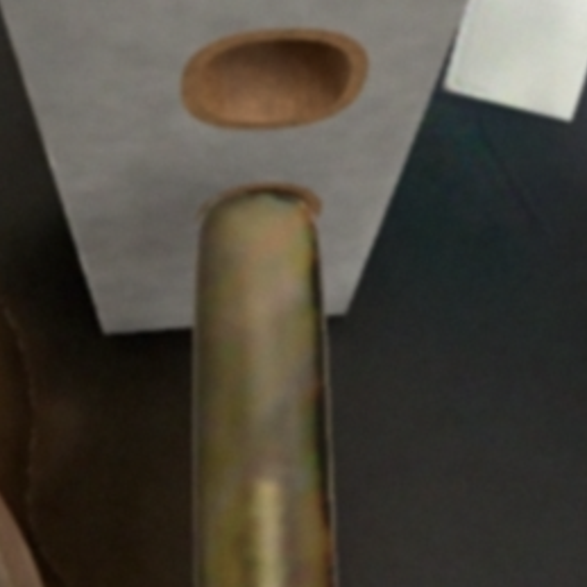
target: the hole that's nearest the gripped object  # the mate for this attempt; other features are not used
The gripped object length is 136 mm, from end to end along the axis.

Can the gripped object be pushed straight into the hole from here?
No. Tilt the gripped object's tail end 5.2° right and 2.9° to the near side, pivoting on its leading end. Shift the gripped object 3 mm right and 7 mm to the near side. Then push it straight in.
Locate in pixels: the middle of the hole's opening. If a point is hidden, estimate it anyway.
(274, 83)
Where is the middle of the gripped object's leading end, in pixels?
(256, 206)
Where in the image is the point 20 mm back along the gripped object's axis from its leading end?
(260, 412)
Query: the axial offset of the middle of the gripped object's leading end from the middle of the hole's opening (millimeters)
8
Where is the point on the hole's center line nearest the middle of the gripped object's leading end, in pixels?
(283, 166)
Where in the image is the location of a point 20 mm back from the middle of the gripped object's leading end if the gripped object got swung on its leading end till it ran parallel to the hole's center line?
(279, 408)
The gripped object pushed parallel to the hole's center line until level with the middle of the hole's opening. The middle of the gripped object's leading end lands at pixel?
(247, 129)
